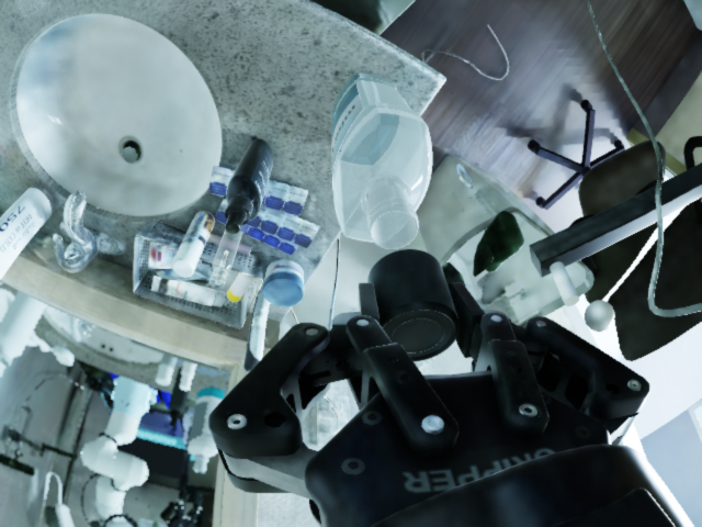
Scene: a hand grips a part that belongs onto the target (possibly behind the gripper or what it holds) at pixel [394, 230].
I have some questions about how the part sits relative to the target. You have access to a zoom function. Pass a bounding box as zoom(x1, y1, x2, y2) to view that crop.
zoom(240, 120, 500, 380)
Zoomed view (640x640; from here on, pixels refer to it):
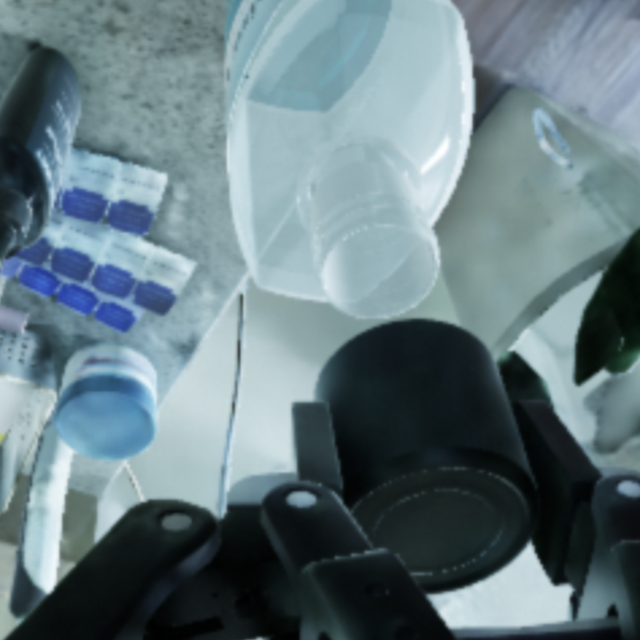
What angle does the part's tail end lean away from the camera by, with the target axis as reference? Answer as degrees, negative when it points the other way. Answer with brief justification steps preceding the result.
If it were straight, the part would be seen about 47° from end-on
It's seen about 41° from end-on
Its tail end leans 47 - 41 = 6° closer to the camera, so its leading end points farther from the camera
So: -6
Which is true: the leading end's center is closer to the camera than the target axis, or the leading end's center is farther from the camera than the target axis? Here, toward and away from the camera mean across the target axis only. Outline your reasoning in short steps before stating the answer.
Leading end at (406, 393), target at (379, 273)
Gap along the axis ≈ 57.6 mm
Pushed straight on, it lands at (369, 243)
Its miss has a component of 31.5 px closer to the camera
Scale that way ≈ 2.87 px/mm
Offset = 31.5 / 2.87 = 11.0 mm
So: Closer
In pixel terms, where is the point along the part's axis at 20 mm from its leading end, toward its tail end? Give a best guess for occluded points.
(419, 457)
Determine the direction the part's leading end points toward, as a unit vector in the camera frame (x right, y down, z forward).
[-0.01, -0.61, 0.79]
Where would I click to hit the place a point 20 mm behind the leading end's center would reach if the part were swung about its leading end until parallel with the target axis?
(423, 462)
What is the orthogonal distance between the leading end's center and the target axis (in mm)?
11.0
